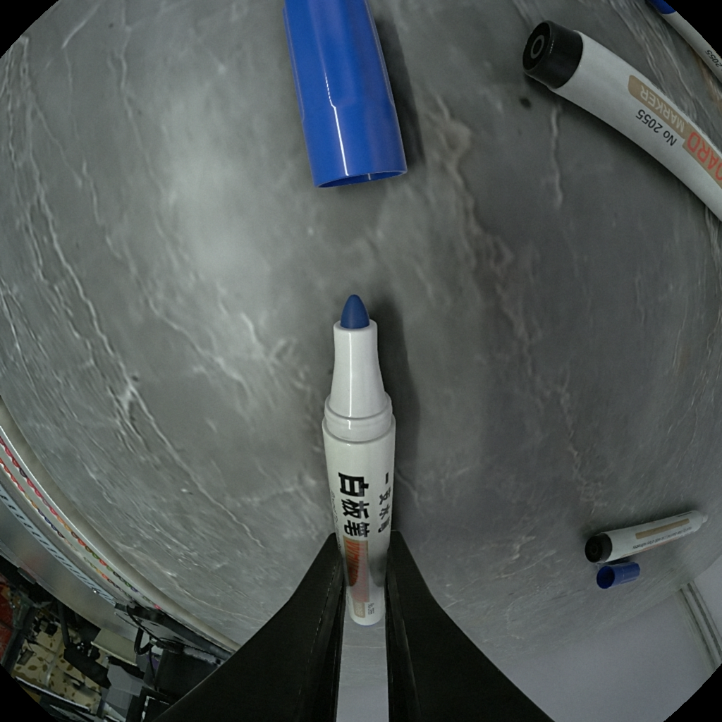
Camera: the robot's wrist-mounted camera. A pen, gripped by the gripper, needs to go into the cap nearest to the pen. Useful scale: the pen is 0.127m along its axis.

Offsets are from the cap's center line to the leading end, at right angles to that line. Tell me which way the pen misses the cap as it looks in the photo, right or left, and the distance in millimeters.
Left, 4.1 millimeters
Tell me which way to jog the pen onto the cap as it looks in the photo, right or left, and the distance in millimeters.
Right, 4.1 millimeters
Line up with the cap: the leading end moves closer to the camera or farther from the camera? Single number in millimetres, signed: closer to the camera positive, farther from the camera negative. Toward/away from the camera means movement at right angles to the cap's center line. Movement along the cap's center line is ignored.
-2.1
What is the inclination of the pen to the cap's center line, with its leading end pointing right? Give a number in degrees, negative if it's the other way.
8
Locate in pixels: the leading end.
(354, 294)
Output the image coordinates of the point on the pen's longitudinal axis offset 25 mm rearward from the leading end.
(358, 426)
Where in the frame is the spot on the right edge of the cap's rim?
(401, 173)
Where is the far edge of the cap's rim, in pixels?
(359, 182)
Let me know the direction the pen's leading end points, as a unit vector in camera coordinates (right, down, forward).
[-0.03, -0.90, -0.44]
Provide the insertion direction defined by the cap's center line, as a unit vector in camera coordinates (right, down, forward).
[-0.17, -0.88, -0.44]
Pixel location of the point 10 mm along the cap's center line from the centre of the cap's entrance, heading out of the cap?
(371, 242)
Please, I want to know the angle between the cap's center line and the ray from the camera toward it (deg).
85
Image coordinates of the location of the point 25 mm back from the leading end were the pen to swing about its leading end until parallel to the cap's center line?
(378, 423)
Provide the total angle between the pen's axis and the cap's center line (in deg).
8
